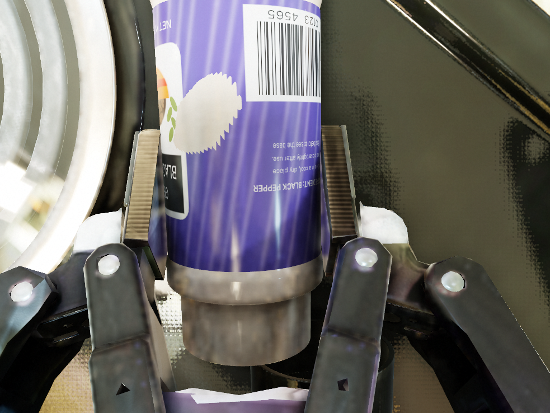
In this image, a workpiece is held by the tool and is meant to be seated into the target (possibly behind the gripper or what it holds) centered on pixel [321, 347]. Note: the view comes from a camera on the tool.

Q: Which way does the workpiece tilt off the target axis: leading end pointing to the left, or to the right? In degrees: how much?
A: Left, 0.5°

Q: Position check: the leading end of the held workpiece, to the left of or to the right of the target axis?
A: Left

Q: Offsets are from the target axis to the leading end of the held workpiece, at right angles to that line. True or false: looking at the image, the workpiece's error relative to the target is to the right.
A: False

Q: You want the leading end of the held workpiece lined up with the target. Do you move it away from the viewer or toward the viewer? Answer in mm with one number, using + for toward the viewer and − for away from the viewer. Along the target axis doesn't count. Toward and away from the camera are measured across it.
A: -3.5

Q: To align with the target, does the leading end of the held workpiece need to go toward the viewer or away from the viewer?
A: Away

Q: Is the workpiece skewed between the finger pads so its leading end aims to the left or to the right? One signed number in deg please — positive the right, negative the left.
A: -0.3

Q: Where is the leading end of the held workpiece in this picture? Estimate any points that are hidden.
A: [247, 337]

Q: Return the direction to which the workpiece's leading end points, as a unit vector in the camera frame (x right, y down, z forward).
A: [0.02, 0.98, 0.18]

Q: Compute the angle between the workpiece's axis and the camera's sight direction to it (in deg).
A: 66.0°

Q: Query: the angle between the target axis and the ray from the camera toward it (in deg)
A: 65.1°

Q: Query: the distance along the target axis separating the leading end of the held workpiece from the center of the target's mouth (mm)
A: 5.5 mm

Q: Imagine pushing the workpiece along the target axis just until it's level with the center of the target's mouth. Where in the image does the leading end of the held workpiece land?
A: [247, 354]
